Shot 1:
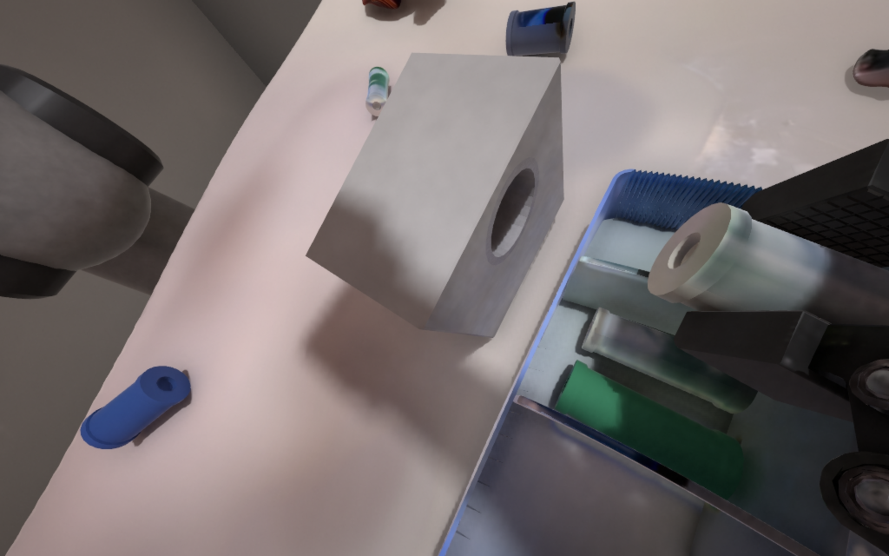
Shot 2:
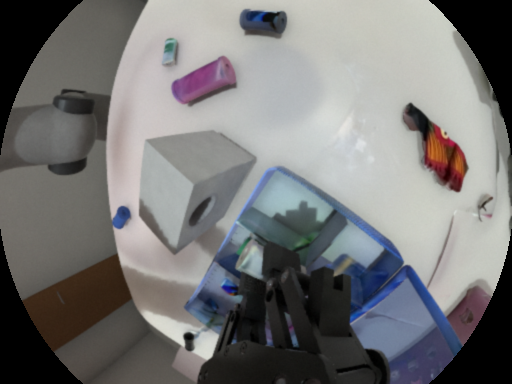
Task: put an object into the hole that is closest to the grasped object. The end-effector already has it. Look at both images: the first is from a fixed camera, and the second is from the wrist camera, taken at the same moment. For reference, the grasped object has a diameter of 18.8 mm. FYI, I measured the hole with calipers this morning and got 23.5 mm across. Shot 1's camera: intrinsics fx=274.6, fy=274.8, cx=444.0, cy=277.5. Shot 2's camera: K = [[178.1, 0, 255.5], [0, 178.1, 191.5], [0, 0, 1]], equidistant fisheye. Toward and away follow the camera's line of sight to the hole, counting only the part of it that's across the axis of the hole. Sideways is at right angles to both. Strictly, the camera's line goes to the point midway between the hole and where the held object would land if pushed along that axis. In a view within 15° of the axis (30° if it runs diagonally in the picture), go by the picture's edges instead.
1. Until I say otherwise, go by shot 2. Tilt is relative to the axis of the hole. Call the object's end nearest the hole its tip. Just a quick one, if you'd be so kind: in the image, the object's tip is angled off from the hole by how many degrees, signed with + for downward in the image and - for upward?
+9°
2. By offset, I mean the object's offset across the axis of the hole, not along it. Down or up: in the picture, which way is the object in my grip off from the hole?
down
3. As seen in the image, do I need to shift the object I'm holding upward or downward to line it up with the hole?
upward
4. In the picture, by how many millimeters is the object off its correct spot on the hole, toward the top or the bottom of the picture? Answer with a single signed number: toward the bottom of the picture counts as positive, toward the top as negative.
+3.4 mm
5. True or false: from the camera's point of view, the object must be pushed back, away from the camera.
True
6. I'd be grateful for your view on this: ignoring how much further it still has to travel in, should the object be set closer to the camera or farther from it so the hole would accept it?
farther
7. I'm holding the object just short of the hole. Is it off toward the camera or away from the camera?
It's off toward the camera.
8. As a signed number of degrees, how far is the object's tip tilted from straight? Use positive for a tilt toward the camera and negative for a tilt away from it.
+11°
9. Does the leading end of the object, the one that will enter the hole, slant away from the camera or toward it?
toward
